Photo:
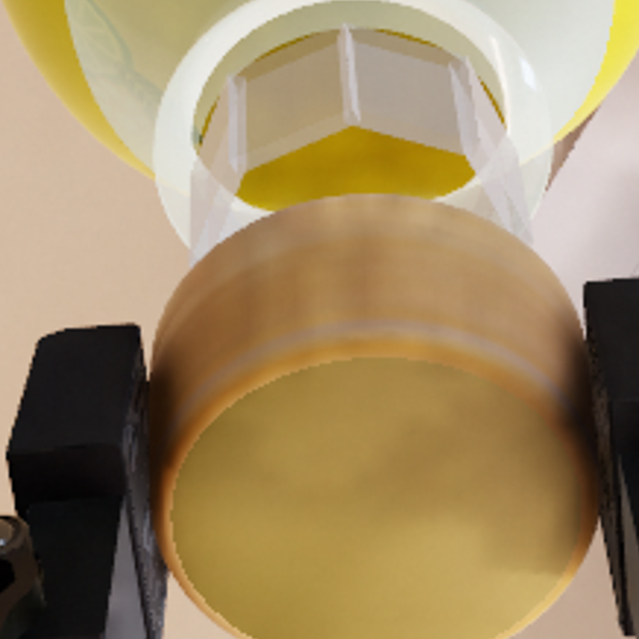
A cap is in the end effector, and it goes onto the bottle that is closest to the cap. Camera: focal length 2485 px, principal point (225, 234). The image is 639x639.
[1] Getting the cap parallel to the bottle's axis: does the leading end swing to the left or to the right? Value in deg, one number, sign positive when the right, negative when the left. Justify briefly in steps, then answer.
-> Leading end at (367, 370)
10 mm back along its center line: (372, 459)
If it were straight, that would be at (374, 459)
The difference has a component of 2.1 px to the left
At about 14.49 px/mm, that's 2.1 / 14.49 = 0.1 mm
Its back end leans asin(0.1 / 10) = 1° that way, so its leading end points to the right
So: -1
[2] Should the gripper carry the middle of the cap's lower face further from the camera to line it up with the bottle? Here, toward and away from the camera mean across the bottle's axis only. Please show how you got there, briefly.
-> Leading end at (367, 370), bottle at (360, 254)
Gap along the axis ≈ 11.7 mm
Pushed straight on, it lands at (360, 275)
Its miss has a component of 20.4 px further from the camera
Scale that way ≈ 10.66 px/mm
Offset = 20.4 / 10.66 = 1.9 mm
So: No
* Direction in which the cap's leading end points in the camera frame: [0.01, -0.57, 0.82]
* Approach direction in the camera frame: [0.00, -0.57, 0.82]
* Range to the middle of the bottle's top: 18.9 cm
